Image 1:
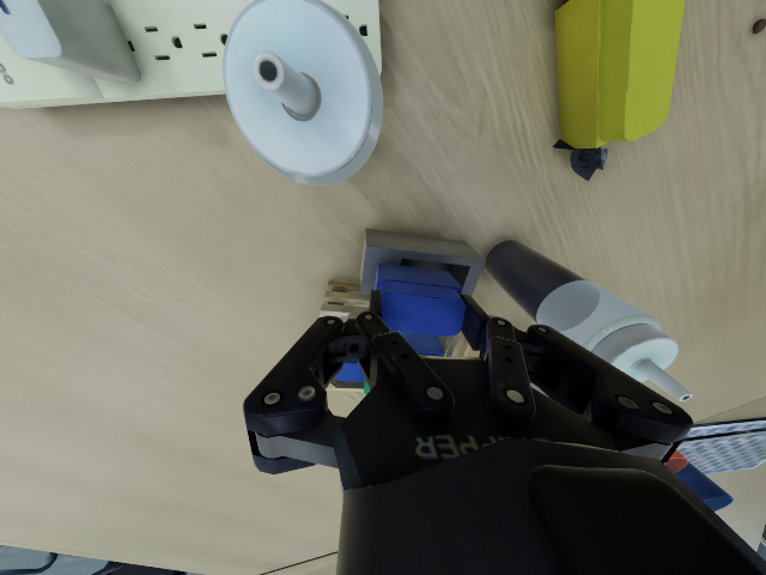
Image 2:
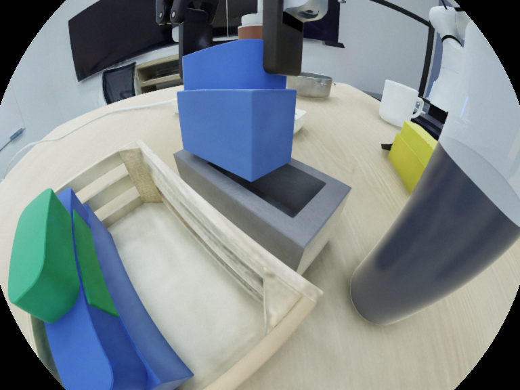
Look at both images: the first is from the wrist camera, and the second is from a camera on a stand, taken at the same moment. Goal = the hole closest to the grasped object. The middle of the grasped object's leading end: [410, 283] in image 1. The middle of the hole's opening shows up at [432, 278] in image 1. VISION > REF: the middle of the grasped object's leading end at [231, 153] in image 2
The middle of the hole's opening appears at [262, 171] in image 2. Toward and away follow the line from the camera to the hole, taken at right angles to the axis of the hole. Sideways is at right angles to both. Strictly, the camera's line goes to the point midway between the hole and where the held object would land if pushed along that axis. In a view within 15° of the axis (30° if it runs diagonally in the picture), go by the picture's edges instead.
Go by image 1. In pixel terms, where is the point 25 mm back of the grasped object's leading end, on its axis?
[414, 295]

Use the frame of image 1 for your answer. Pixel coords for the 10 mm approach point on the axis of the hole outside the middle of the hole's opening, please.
[435, 283]

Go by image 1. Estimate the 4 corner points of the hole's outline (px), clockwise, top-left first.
[401, 258], [470, 266], [459, 296], [395, 289]

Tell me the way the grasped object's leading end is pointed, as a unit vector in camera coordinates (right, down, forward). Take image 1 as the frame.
[-0.01, -0.38, 0.93]

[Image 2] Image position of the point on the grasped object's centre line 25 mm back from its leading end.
[229, 110]

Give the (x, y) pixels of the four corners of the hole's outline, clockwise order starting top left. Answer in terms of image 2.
[206, 163], [244, 143], [327, 183], [292, 218]

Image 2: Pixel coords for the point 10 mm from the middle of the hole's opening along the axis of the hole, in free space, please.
[262, 156]

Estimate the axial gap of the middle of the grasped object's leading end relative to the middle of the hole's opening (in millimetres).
6

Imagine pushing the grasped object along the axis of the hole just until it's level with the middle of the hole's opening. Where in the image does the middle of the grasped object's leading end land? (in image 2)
[232, 161]

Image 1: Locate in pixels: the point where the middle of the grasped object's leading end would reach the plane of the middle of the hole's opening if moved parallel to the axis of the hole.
[409, 280]

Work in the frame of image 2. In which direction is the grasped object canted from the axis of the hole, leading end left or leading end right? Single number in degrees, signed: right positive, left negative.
-2

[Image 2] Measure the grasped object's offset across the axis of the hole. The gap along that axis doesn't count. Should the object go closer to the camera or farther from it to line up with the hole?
Closer

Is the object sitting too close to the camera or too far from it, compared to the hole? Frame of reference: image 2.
Too far

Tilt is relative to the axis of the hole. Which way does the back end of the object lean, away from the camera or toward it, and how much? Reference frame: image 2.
Away from the camera, 8 degrees.
